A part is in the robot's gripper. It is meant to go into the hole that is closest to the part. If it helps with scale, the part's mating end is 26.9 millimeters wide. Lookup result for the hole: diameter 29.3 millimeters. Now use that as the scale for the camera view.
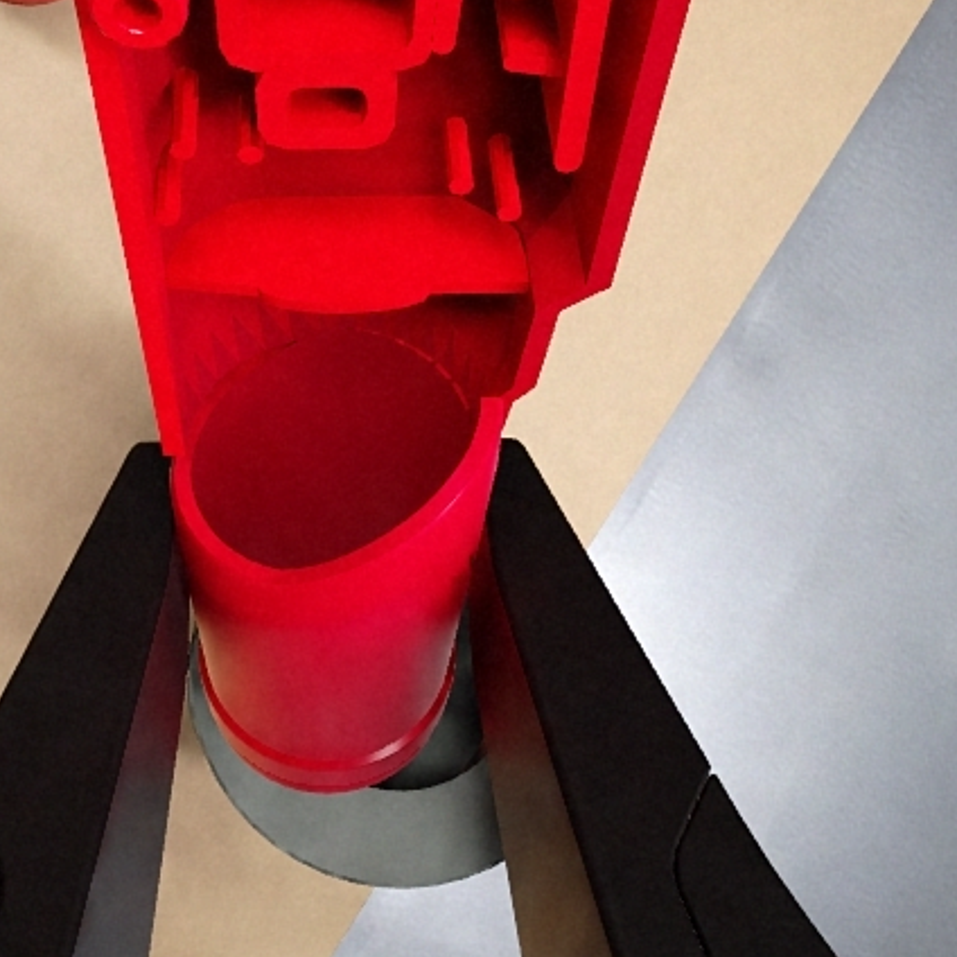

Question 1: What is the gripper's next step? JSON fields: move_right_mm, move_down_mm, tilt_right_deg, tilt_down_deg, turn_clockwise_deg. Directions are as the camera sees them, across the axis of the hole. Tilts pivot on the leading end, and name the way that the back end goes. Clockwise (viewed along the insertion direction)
{"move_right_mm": 8.7, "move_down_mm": -3.2, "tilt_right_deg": 0, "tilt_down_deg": 15, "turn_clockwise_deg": 0}
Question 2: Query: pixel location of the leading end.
(327,679)
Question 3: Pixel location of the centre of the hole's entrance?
(399,665)
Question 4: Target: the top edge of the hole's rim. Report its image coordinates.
(397,546)
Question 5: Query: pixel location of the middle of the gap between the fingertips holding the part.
(312,469)
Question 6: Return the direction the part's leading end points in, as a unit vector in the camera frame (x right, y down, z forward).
[-0.02, 0.53, 0.85]
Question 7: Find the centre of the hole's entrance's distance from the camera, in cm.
15.6 cm
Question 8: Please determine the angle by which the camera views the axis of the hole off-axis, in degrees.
8
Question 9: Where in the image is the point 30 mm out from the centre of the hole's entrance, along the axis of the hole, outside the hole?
(414,624)
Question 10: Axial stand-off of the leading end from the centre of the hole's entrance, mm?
Hard to tell when looking along the axis: roughly 4 to 21 mm. A look from the side would help.
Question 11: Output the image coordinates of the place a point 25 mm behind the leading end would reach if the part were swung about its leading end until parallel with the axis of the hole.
(325,645)
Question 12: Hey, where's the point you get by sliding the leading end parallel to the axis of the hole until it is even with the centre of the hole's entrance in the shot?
(327,692)
